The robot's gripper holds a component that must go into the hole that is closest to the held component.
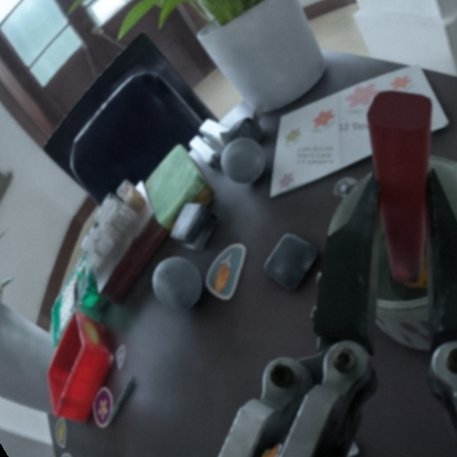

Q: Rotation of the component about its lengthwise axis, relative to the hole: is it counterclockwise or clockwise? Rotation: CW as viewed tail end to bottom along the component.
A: Clockwise

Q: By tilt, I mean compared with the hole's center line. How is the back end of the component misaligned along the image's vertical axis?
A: Tilted down

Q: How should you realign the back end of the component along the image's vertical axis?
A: Tilt it up

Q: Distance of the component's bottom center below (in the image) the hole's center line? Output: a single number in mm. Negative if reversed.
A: 6.7

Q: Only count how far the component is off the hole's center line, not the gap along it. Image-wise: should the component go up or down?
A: Up

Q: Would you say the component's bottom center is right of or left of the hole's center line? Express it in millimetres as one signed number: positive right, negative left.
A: -3.4

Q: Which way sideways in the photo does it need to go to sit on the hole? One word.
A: right

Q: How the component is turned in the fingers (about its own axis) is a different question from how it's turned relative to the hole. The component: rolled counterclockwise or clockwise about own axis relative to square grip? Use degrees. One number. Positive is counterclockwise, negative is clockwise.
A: -11.8

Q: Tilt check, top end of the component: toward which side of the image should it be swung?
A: Left

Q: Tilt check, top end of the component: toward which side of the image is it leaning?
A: Right

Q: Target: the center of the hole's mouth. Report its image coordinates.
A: (421, 271)

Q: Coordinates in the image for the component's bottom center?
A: (407, 270)

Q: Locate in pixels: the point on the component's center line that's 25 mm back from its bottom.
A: (406, 253)

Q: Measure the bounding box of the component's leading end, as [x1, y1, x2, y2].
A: [392, 257, 422, 283]

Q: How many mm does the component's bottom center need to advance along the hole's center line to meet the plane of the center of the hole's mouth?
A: 18.4 mm

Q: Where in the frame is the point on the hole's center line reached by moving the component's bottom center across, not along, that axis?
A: (413, 259)

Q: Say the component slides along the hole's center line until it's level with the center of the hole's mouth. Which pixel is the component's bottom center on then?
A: (416, 282)

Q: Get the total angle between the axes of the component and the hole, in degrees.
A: 16.5

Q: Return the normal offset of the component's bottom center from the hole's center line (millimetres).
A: 7.5
